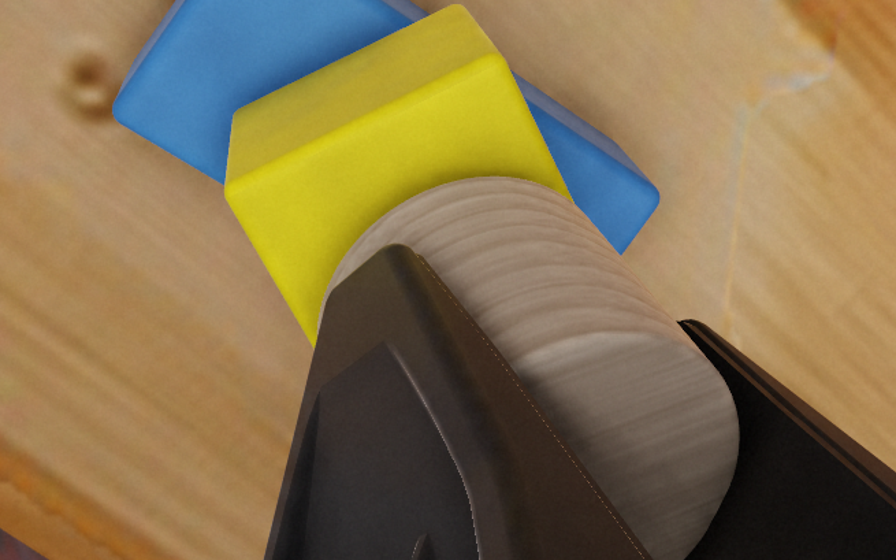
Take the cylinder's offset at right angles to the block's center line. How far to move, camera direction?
4.8 mm toward the camera.
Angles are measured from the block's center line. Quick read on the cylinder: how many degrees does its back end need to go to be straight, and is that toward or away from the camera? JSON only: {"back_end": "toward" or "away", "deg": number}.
{"back_end": "toward", "deg": 12}
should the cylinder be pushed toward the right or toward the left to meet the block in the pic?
toward the left
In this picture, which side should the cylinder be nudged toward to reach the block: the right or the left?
It should be nudged toward the left.
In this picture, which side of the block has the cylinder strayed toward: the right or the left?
It has strayed toward the right.
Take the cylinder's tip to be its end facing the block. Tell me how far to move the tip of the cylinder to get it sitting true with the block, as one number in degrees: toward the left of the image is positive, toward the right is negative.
-7°
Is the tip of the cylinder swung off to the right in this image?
No.
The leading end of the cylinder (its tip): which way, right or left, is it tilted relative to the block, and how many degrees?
Left, 7°
